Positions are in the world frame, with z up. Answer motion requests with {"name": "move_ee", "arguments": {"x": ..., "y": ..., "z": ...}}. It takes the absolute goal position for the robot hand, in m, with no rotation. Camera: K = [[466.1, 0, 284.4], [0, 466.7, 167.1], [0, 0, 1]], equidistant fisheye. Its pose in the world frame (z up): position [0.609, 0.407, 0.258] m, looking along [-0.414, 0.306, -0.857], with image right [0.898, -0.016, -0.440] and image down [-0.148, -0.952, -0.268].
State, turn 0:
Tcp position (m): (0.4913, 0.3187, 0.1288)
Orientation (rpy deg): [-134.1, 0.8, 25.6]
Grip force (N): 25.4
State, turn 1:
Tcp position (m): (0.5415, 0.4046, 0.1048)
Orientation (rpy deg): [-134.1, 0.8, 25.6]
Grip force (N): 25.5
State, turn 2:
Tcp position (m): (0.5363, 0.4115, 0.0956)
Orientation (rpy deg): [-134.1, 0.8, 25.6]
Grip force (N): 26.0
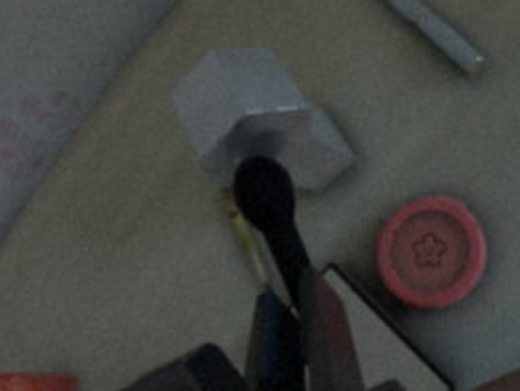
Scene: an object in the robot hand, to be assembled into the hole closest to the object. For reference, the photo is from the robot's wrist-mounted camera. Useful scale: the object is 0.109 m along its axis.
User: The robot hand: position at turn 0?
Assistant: (0.4913, 0.3187, 0.1288)

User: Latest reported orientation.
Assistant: [-134.1, 0.8, 25.6]

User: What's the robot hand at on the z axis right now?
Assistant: 0.0956
